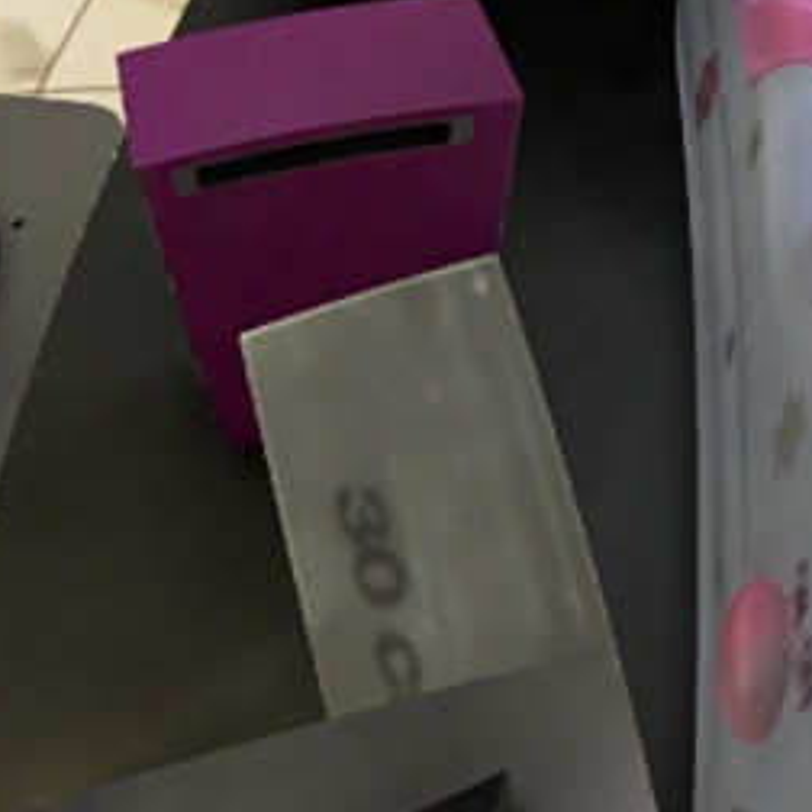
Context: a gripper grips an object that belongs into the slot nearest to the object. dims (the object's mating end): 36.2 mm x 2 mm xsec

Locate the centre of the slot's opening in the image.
(324, 151)
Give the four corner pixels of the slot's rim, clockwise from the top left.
(191, 167), (452, 120), (450, 143), (197, 190)
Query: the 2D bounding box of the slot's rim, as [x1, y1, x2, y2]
[191, 120, 452, 190]
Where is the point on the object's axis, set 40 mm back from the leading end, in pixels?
(440, 564)
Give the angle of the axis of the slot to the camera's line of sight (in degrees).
46°
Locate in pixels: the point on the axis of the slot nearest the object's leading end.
(371, 308)
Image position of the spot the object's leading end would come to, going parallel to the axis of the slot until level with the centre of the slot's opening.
(318, 135)
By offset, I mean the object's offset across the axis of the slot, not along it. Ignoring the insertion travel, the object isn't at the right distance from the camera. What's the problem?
It's too close to the camera.
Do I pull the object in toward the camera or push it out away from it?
Push it out away from the camera, 3.9 mm.
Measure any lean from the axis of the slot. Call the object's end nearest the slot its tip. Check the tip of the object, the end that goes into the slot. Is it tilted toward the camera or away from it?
Toward the camera
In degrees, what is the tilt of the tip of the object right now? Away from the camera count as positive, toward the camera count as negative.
-5°
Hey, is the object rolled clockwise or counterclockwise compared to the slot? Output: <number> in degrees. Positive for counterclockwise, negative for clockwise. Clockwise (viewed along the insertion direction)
14
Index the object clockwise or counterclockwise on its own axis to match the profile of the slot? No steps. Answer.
Clockwise
